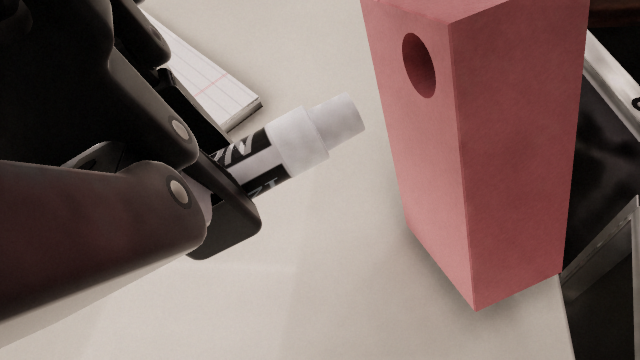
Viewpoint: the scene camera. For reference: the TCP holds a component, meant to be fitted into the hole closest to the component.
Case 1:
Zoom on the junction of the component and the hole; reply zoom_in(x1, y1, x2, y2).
zoom_in(170, 0, 520, 350)
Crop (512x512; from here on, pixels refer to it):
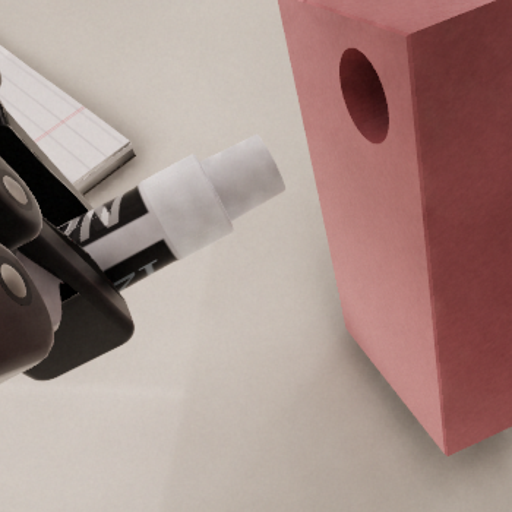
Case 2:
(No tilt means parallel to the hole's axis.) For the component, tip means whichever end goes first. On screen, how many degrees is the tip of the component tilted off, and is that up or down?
6°, up
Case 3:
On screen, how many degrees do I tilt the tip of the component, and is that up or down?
6°, down
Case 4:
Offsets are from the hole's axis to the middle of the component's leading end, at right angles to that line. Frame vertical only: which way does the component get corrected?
Toward the top
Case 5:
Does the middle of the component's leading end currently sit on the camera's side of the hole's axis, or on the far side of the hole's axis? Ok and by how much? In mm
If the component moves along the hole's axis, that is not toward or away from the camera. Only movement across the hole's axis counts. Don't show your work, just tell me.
Far side, 5.7 mm
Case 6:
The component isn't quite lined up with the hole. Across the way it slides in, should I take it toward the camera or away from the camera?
toward
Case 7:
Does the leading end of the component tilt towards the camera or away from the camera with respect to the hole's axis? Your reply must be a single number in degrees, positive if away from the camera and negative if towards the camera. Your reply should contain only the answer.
-6
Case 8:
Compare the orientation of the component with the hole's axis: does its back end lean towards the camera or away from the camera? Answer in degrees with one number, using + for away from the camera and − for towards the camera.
6
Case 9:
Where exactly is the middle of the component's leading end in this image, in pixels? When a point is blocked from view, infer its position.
(270, 162)
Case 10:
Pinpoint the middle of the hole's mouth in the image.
(362, 97)
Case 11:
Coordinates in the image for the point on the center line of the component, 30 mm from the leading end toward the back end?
(133, 236)
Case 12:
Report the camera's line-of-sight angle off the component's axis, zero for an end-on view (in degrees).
83 degrees
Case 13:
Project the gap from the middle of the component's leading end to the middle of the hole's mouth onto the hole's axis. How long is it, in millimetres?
19.0 mm
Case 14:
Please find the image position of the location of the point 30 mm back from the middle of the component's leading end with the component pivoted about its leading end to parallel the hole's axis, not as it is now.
(124, 221)
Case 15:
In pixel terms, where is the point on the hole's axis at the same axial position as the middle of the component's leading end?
(268, 134)
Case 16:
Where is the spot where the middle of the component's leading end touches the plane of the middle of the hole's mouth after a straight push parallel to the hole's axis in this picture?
(360, 126)
